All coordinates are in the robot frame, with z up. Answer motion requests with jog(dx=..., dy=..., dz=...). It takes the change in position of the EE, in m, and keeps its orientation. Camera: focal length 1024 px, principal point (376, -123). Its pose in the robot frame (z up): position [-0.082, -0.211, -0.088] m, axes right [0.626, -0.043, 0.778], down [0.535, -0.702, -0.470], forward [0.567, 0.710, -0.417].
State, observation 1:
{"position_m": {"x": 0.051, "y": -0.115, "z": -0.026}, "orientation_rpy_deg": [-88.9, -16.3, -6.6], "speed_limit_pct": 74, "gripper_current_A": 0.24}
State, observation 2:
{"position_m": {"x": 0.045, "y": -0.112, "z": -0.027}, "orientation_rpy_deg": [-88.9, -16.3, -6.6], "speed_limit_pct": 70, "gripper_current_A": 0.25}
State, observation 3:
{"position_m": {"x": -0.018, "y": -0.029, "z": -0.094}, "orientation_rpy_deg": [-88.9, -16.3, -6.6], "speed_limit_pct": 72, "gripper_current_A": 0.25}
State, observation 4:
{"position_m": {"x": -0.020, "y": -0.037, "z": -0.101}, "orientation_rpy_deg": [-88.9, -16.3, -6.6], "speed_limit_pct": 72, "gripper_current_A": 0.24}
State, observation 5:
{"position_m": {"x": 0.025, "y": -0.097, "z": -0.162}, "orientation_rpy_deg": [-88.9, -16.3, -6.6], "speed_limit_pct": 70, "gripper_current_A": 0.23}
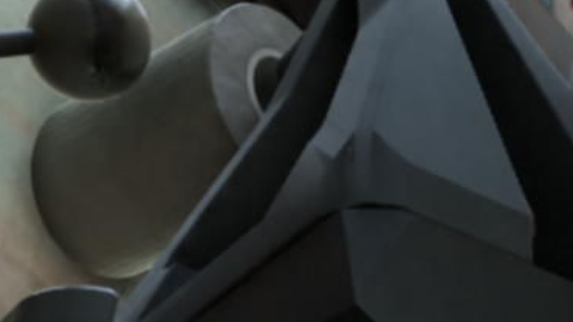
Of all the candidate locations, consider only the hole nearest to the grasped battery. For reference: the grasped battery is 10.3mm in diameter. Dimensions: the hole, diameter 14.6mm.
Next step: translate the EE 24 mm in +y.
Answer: jog(dx=0.000, dy=0.024, dz=0.000)

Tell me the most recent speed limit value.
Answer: 70%
